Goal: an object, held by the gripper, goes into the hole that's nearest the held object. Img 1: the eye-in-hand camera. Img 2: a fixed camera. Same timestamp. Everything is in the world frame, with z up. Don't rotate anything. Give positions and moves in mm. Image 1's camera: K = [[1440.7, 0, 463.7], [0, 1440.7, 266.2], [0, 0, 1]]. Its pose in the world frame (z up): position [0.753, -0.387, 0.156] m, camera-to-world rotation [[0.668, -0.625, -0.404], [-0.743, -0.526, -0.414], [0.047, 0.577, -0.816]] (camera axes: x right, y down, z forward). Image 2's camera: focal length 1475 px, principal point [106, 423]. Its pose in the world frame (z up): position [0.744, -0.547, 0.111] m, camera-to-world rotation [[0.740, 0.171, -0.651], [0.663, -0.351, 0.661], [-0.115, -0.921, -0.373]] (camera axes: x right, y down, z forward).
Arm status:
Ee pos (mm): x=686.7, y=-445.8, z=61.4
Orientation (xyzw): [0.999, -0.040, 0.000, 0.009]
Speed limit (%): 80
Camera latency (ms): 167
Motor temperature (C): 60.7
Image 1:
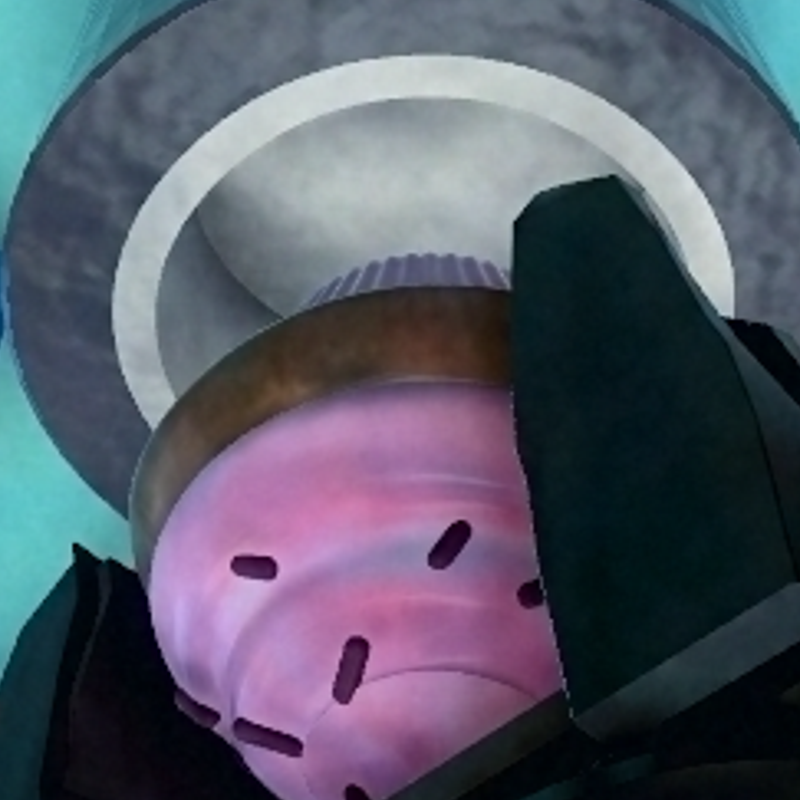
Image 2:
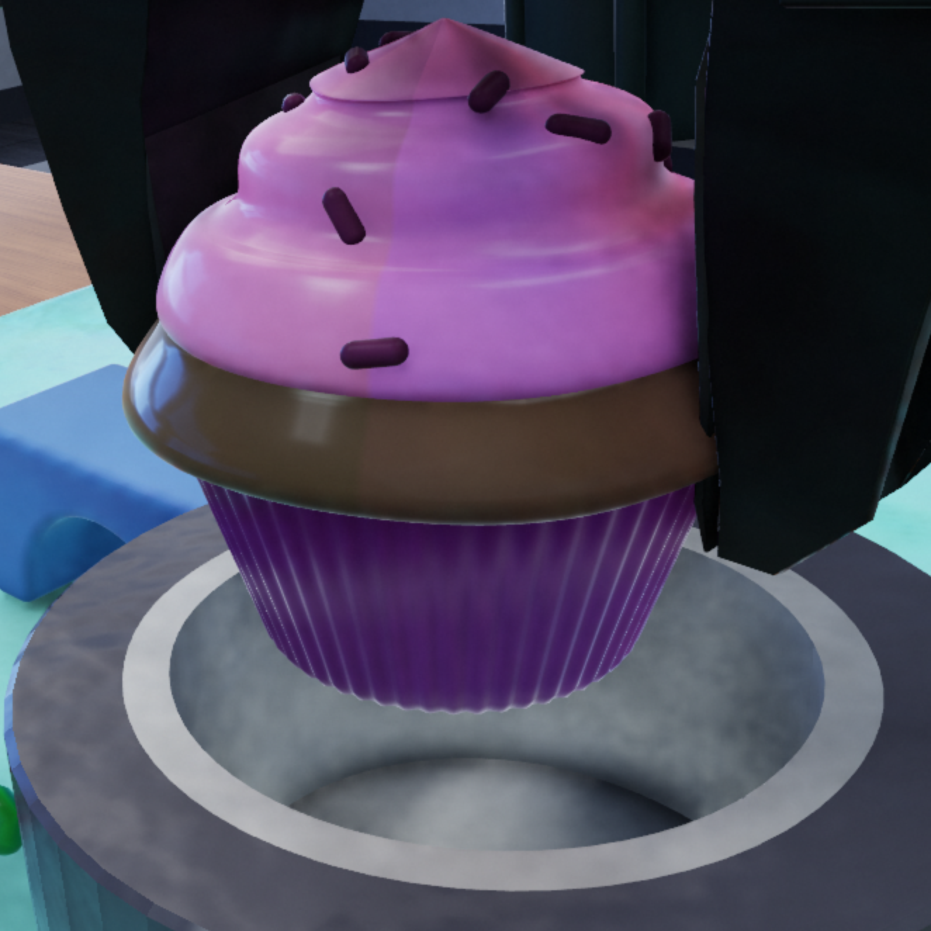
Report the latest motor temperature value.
60.7 C

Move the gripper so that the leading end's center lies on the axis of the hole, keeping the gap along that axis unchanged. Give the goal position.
x=688.6, y=-443.8, z=61.4

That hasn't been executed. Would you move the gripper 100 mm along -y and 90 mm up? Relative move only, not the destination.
x=0.0, y=-100.0, z=90.0
